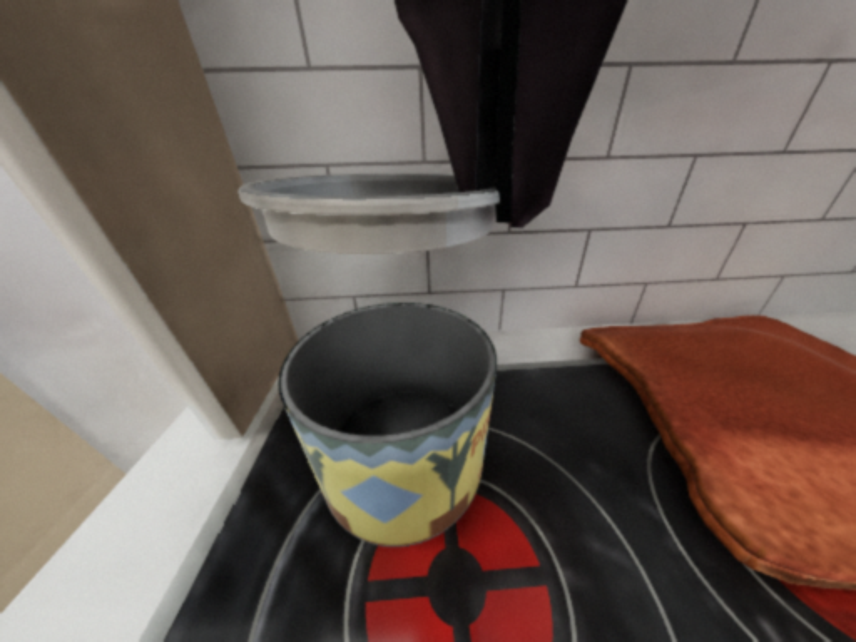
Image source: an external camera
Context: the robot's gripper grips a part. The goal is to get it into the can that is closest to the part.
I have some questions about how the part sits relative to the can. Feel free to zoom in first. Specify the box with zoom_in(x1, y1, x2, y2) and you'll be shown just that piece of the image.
zoom_in(120, 70, 600, 550)
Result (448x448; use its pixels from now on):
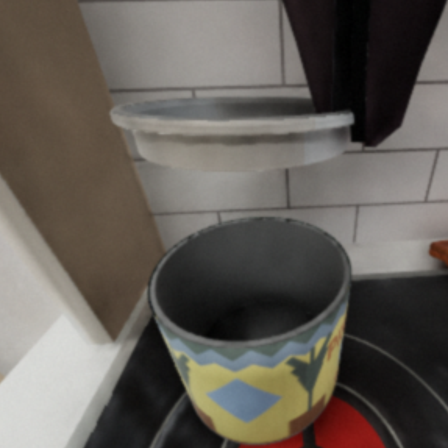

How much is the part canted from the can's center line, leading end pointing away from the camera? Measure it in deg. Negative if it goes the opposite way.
1

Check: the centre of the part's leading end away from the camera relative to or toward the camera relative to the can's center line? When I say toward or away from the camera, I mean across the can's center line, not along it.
Away

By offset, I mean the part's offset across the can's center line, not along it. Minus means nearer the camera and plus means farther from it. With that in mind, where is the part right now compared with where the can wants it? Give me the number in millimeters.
+12.0 mm
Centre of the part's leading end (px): (248, 141)
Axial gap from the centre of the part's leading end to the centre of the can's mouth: 35.1 mm
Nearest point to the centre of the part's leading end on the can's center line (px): (240, 151)
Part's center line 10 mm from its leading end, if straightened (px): (245, 103)
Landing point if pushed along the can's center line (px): (258, 240)
